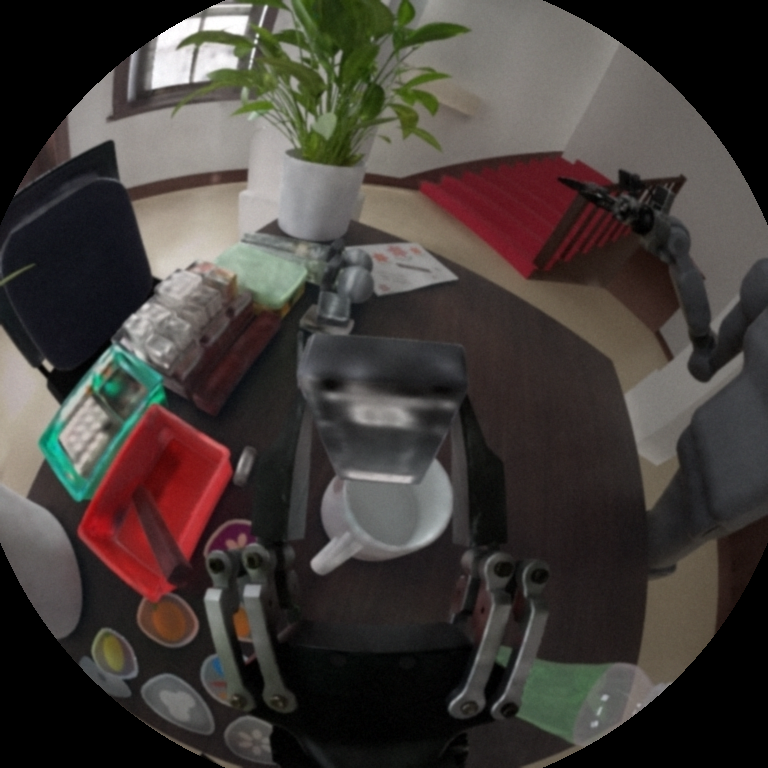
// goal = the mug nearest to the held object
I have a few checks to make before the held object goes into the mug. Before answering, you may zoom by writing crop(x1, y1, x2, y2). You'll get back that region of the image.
crop(220, 270, 570, 620)
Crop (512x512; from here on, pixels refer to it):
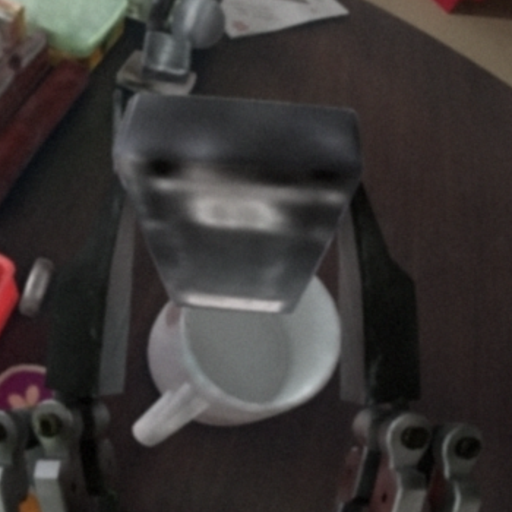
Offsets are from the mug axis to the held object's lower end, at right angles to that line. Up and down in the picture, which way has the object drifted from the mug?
Up
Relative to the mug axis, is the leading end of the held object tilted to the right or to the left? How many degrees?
right, 16°
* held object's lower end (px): (235, 294)
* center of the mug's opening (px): (266, 327)
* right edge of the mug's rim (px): (336, 329)
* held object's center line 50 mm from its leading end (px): (236, 249)
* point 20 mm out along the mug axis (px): (282, 317)
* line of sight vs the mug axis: 24°
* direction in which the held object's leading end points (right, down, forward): [-0.02, 0.58, 0.82]
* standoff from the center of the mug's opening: 15.4 mm
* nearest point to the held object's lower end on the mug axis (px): (278, 319)
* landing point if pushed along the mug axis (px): (225, 303)
